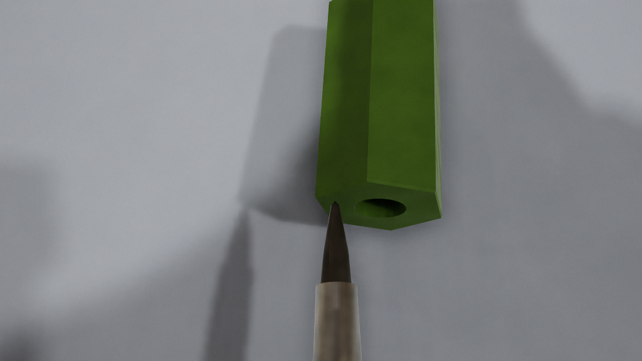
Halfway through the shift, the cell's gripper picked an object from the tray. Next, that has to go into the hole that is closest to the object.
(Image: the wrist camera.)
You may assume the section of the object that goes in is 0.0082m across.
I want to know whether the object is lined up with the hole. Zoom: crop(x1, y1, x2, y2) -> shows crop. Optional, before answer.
crop(220, 91, 490, 361)
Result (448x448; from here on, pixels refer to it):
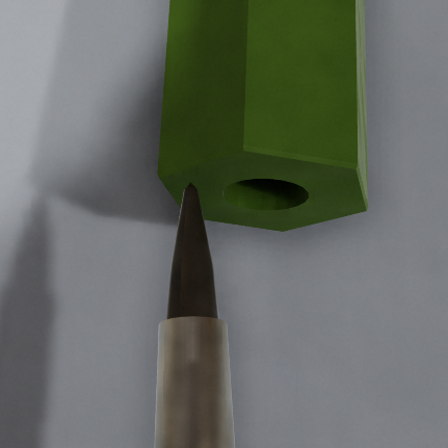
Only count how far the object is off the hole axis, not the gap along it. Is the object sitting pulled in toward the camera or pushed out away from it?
Pulled in toward the camera, 6 mm.
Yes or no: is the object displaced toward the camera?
Yes
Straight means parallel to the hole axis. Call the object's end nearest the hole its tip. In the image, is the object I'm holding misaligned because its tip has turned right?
No
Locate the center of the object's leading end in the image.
(190, 181)
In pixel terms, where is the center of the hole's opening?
(265, 195)
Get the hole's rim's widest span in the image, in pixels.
86 px
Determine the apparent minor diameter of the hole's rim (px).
31 px
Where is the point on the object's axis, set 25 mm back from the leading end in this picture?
(193, 400)
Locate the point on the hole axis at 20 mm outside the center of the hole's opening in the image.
(261, 358)
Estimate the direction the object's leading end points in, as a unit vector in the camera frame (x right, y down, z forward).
[0.00, -0.92, 0.39]
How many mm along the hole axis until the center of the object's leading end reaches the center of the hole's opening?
1 mm
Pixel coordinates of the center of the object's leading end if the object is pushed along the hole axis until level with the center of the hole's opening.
(191, 172)
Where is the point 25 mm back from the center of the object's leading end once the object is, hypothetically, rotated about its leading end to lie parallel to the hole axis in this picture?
(178, 399)
